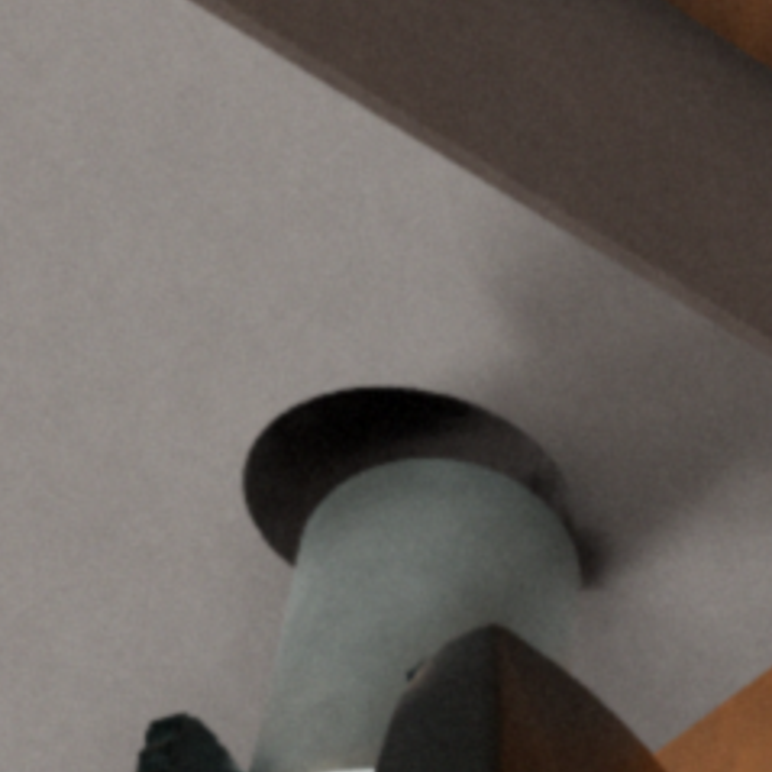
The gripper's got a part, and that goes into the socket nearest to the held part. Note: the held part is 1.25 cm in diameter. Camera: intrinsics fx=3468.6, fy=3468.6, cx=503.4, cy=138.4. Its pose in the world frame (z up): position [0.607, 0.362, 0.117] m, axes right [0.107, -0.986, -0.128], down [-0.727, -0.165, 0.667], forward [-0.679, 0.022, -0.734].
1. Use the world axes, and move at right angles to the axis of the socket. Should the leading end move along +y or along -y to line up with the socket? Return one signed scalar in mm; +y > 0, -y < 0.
1.8

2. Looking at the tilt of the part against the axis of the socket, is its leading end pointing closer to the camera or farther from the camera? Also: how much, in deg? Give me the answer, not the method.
11° farther

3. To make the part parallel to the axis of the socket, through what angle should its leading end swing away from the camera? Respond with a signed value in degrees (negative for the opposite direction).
-11

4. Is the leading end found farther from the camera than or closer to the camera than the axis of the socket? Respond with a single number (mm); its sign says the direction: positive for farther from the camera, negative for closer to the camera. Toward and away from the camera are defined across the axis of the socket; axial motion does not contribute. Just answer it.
1.6

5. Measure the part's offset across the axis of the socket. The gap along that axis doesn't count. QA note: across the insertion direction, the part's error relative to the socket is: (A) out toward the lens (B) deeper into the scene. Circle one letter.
B

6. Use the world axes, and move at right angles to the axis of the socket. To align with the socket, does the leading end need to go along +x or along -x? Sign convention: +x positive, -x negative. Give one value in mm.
1.6

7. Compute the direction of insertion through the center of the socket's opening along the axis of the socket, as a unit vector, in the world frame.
[0.00, 0.00, -1.00]
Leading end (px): (440, 565)
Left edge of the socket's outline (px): (242, 471)
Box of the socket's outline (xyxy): [243, 386, 574, 614]
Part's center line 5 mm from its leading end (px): (428, 637)
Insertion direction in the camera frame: [0.13, -0.67, 0.73]
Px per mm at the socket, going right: 22.7
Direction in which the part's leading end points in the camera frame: [0.09, -0.51, 0.85]
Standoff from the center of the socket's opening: 1.8 mm
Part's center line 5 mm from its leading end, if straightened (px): (423, 653)
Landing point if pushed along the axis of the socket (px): (446, 534)
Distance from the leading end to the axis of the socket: 2.5 mm
